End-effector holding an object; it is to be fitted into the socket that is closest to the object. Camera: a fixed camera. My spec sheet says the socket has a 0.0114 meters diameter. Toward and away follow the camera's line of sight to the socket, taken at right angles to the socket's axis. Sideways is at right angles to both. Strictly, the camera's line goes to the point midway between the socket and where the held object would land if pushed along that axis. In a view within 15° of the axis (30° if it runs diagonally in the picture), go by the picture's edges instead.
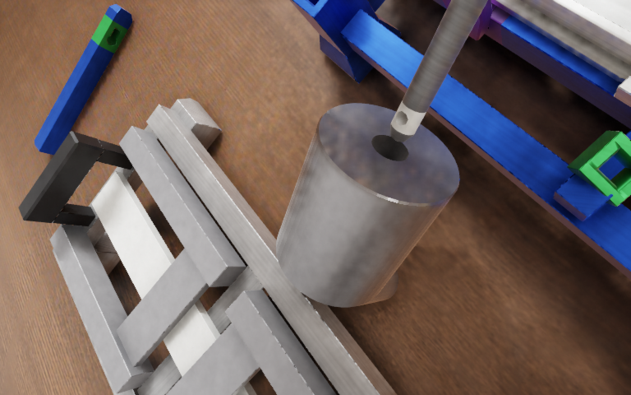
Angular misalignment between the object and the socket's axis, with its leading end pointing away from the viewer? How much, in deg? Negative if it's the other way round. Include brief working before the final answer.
If it were straight, the object would be seen about 60° from end-on
It's seen about 62° from end-on
Its rear end leans 62 - 60 = 2° away from the viewer, so its leading end points toward the viewer
So: -2
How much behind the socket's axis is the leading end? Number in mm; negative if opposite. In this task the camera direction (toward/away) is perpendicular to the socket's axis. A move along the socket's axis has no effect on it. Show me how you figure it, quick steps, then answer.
Leading end at (397, 137), socket at (390, 147)
Gap along the axis ≈ 4.1 mm
Pushed straight in, it lands at (391, 149)
Its miss has a component of 0.7 px toward the viewer
Scale that way ≈ 1.9 px/mm
Offset = 0.7 / 1.9 = 0.4 mm
So: -0.4
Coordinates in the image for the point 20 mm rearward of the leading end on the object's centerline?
(432, 71)
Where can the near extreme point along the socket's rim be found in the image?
(385, 157)
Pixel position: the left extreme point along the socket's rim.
(372, 138)
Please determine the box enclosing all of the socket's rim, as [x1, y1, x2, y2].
[371, 134, 408, 161]
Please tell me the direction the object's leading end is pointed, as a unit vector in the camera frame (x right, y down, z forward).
[-0.29, 0.71, 0.65]
